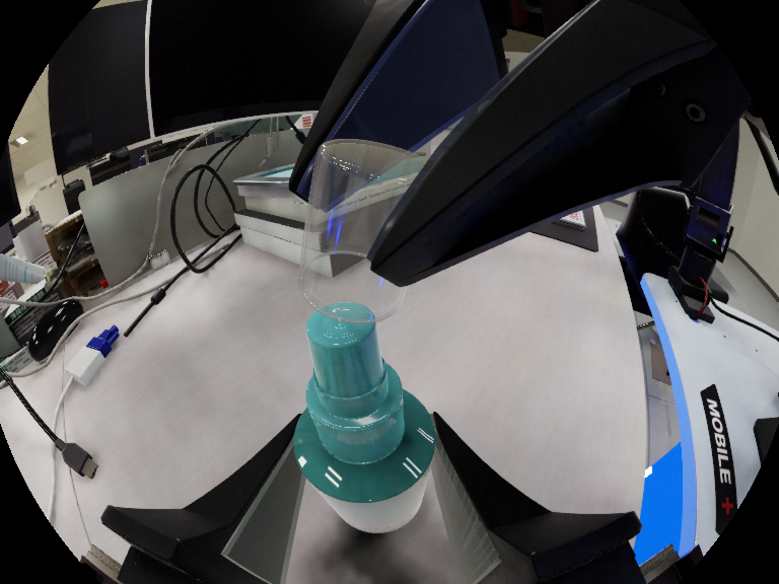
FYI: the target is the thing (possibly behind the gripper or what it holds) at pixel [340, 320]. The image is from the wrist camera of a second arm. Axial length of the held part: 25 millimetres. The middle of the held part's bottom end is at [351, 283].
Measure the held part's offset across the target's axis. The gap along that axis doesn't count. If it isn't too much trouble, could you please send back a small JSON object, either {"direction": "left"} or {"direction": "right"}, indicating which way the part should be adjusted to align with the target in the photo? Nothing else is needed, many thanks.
{"direction": "left"}
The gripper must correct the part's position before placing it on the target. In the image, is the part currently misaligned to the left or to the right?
To the right
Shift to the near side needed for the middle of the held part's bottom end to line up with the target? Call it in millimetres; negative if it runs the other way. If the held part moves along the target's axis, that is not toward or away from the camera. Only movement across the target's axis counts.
1.6
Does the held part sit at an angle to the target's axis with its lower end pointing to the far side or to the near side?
far side
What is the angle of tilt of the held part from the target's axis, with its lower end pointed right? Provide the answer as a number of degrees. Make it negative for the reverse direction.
-14
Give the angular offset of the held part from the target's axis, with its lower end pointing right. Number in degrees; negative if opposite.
-14
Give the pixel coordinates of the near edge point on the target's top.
[342, 345]
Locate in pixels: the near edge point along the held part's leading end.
[355, 324]
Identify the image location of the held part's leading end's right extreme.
[401, 286]
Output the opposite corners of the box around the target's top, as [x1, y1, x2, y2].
[305, 300, 375, 345]
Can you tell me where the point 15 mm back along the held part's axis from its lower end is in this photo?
[368, 214]
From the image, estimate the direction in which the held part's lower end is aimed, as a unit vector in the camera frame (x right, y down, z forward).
[-0.25, 0.73, 0.64]
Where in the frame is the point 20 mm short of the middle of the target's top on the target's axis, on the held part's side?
[327, 226]
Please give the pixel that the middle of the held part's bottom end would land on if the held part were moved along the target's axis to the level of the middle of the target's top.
[355, 313]
